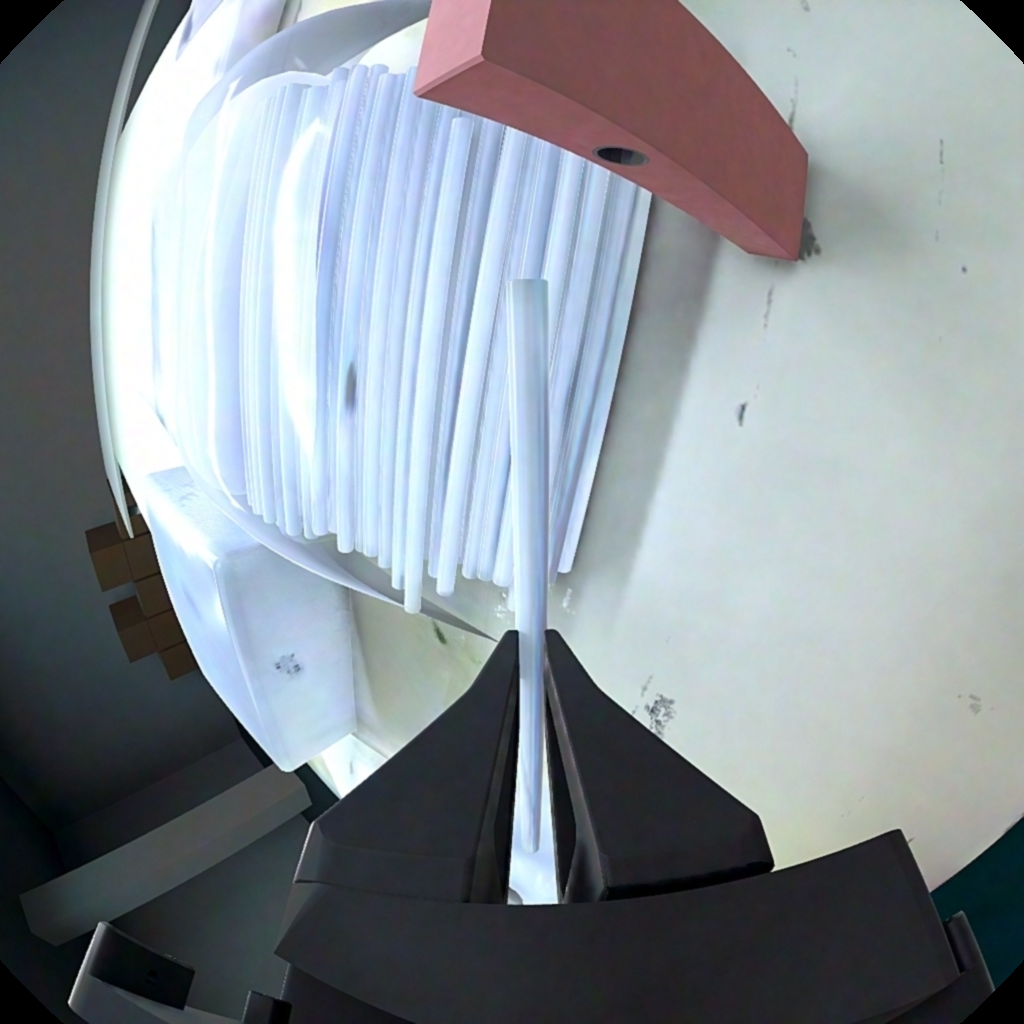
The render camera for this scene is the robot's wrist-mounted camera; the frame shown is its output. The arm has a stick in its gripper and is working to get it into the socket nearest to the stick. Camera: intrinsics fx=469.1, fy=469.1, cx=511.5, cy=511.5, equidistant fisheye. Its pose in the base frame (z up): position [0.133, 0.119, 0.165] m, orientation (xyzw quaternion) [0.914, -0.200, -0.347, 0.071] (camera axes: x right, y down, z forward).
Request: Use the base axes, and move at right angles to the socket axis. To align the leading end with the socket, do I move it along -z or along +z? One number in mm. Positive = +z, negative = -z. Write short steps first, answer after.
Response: Move right ≈ 13.9 mm, along [0.65, -0.55, -0.52]
Move to the far side ≈ 2.0 mm, along [-0.40, 0.34, -0.85]
z: 13.9 × -0.52 + 2.0 × -0.85 = -8.9 mm
So: -8.9
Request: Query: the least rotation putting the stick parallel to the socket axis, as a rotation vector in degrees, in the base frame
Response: [-4, 4, -6]
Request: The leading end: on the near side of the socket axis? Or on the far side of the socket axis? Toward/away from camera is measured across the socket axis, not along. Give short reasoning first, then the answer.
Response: Leading end at (527, 279), socket at (620, 156)
Gap along the axis ≈ 27.7 mm
Pushed straight in, it lands at (546, 142)
Its miss has a component of 3.5 px to the near side
Scale that way ≈ 1.71 px/mm
Offset = 3.5 / 1.71 = 2.0 mm
So: Near side
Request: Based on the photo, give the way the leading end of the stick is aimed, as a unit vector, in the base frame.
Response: [0.55, 0.83, 0.10]
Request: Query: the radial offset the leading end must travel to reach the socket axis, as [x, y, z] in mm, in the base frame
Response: [8.3, -7.0, -9.0]
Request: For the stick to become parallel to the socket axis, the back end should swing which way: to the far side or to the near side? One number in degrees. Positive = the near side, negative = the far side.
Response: 1
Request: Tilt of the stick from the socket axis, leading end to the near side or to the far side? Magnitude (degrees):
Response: Near side, 1 degree
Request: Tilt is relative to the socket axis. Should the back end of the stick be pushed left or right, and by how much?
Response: Left, 8°
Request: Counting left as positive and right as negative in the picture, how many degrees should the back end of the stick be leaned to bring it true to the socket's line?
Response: 8°
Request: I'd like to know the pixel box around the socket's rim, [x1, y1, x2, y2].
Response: [597, 147, 644, 164]
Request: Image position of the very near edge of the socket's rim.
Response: (623, 148)
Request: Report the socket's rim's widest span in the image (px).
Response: 48 px
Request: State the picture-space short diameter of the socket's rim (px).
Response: 15 px
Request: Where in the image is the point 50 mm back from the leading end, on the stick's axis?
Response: (531, 525)
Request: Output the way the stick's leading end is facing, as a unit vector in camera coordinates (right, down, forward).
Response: [-0.03, -0.90, -0.43]
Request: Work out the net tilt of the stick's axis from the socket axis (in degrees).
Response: 8 degrees
